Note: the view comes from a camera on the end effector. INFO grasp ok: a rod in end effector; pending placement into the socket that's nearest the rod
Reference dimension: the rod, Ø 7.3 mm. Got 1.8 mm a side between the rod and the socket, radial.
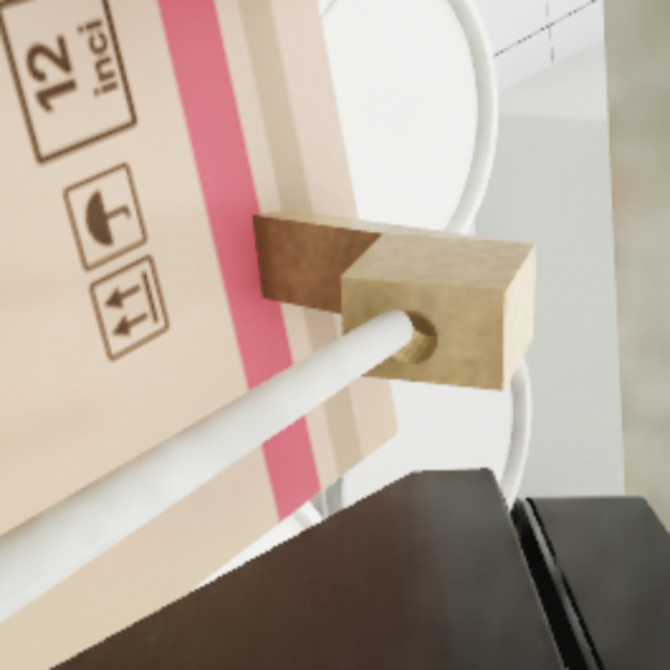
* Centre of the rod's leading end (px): (394, 329)
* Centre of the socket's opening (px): (409, 337)
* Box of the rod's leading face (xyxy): [375, 309, 412, 348]
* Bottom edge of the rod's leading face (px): (392, 347)
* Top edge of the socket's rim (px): (410, 310)
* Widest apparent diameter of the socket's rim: 58 px
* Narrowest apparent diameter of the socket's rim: 51 px
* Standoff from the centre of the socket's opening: 2.5 mm
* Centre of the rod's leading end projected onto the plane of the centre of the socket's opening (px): (397, 324)
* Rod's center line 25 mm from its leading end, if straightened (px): (353, 380)
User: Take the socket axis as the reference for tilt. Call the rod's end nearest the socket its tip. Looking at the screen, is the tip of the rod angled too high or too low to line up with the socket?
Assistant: Too low
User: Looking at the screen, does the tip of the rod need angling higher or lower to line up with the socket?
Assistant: Higher
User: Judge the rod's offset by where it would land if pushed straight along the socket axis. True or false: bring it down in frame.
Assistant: True
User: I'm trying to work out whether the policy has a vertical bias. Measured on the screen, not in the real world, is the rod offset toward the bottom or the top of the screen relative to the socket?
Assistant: Top
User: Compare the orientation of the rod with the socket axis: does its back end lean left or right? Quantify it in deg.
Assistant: Left, 3 degrees
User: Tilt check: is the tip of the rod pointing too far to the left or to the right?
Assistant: right
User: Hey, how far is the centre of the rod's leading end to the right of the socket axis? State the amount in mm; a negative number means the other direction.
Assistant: -2.4
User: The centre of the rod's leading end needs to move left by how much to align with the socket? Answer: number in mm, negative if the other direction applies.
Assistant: -2.4
